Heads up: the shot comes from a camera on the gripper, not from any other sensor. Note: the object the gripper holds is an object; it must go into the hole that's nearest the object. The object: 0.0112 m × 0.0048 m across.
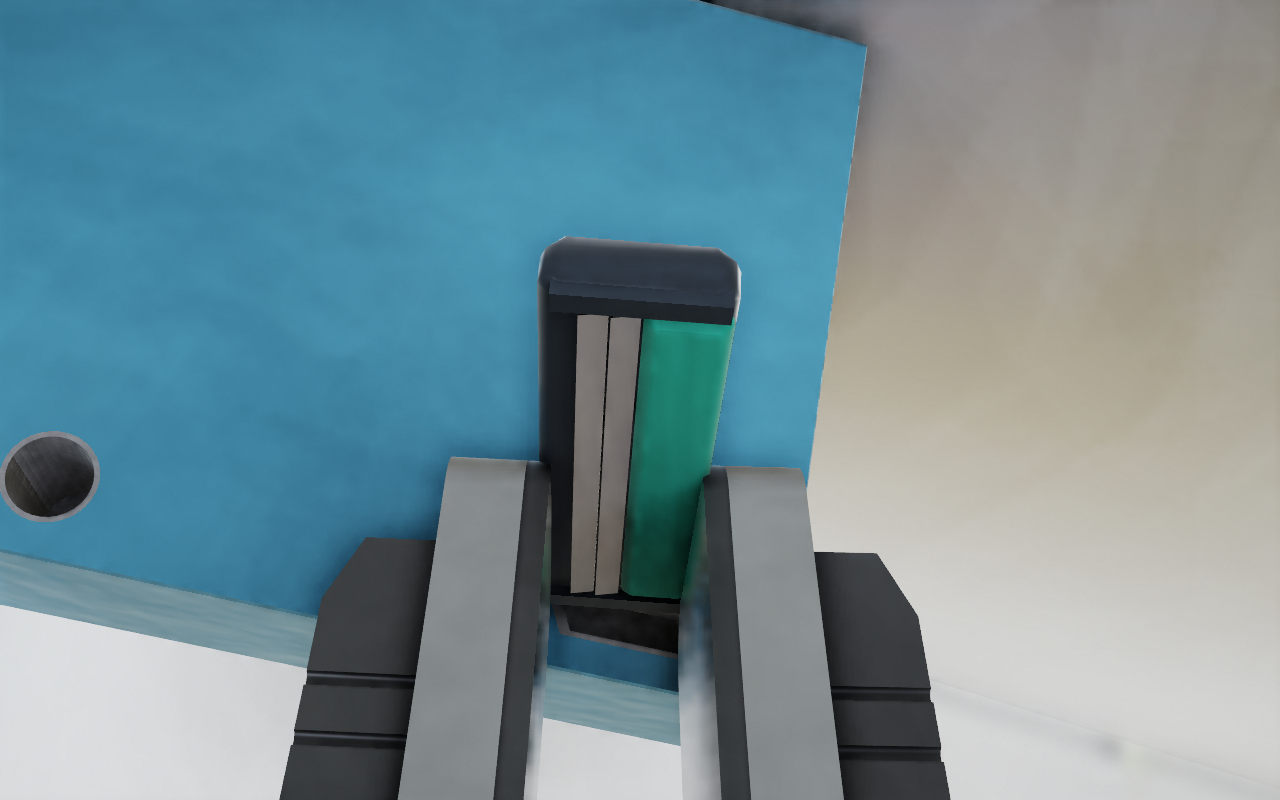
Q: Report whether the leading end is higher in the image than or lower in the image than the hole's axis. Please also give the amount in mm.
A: 0.6 mm higher

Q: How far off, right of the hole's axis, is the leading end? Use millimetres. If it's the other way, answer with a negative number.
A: -3.3

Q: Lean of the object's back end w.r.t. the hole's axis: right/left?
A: Left

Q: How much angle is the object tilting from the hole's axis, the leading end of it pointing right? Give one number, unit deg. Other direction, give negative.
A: +7

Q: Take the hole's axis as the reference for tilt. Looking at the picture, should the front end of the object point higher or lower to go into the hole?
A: higher

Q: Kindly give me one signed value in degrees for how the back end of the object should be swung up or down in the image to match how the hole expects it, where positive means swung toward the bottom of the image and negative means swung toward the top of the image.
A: +13°

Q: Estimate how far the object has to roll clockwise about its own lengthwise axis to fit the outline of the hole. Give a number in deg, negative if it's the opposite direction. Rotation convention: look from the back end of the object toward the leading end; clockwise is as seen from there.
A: +5

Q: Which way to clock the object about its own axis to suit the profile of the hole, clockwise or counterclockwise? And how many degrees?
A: 5 degrees clockwise

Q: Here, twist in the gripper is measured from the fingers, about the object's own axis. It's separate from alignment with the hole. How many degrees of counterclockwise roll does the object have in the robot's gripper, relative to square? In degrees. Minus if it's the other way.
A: -3

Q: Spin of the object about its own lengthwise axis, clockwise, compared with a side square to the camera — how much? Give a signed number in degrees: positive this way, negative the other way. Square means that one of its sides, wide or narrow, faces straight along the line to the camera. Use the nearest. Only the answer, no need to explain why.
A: 0

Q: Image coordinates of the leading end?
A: x=615, y=582

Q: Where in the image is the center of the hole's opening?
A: x=645, y=606

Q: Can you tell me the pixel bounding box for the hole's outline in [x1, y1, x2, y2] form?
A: [563, 556, 725, 660]

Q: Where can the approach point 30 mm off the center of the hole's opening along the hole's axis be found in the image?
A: x=736, y=496

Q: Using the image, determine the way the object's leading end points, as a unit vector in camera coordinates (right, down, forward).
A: [-0.05, 0.55, 0.83]

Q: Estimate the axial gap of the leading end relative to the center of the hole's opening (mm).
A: 5.0

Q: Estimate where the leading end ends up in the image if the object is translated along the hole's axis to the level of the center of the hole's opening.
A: x=604, y=597

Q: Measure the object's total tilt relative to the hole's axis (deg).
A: 15
